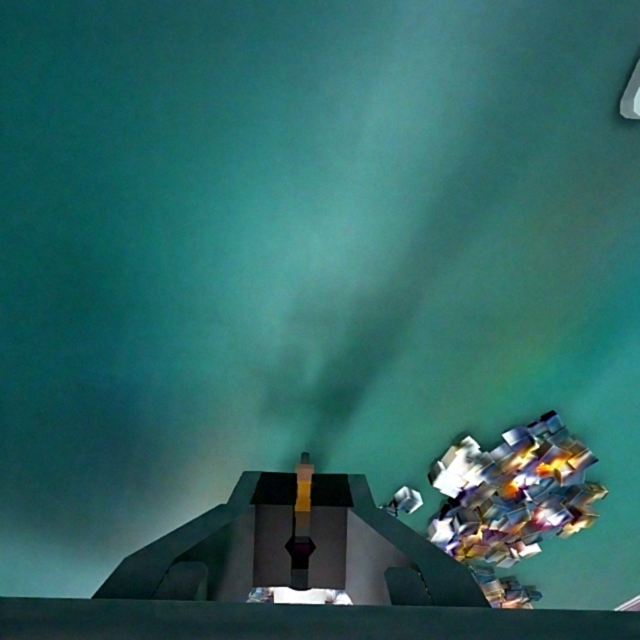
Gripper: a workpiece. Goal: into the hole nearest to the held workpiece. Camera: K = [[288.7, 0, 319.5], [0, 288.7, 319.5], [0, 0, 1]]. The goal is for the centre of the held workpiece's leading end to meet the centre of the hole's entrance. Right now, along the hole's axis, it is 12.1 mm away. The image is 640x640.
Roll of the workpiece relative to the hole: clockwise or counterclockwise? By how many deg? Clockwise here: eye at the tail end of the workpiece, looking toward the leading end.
clockwise, 2°
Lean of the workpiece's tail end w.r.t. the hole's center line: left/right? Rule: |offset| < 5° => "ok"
ok
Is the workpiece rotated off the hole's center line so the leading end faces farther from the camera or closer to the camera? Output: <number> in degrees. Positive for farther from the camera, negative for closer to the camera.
-22
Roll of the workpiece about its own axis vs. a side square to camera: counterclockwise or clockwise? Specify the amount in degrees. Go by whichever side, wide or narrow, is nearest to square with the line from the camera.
clockwise, 2°
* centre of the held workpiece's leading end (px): [302, 529]
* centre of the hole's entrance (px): [302, 555]
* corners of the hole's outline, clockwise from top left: [291, 544], [313, 544], [313, 566], [290, 566]
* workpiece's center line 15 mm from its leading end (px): [304, 476]
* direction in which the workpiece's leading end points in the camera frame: [-0.03, 1.00, 0.06]
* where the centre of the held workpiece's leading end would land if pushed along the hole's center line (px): [301, 554]
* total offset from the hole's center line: 0.4 mm
